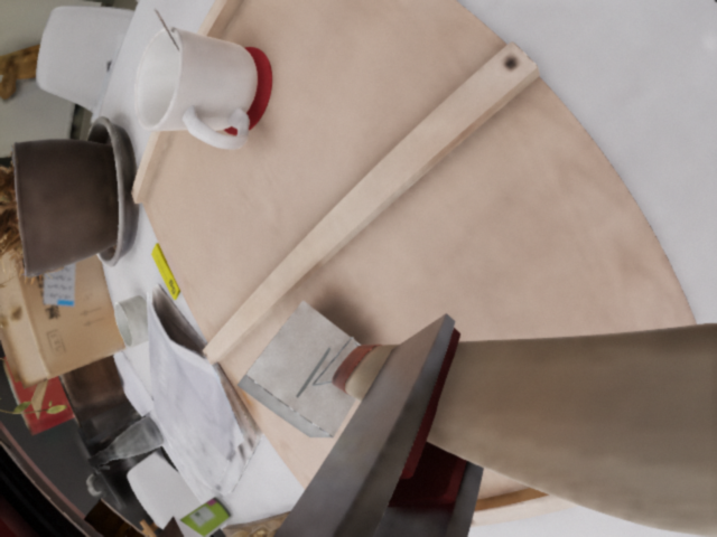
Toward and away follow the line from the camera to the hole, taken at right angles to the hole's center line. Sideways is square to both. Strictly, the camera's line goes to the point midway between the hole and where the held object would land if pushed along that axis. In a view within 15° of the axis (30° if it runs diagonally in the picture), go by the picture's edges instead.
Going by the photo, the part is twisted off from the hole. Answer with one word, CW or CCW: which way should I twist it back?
CCW
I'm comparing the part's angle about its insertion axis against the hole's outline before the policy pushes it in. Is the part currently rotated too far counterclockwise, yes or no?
No.
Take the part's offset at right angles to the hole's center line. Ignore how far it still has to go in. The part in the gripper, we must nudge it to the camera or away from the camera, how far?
To the camera, 11.7 mm.
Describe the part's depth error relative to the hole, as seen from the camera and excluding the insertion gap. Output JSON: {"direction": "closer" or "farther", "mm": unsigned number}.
{"direction": "farther", "mm": 11.7}
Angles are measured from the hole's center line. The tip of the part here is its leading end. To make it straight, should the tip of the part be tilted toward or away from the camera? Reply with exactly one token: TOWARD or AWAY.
TOWARD
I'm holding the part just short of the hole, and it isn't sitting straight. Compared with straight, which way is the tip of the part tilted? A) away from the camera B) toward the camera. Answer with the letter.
A
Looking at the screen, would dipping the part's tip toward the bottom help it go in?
Yes
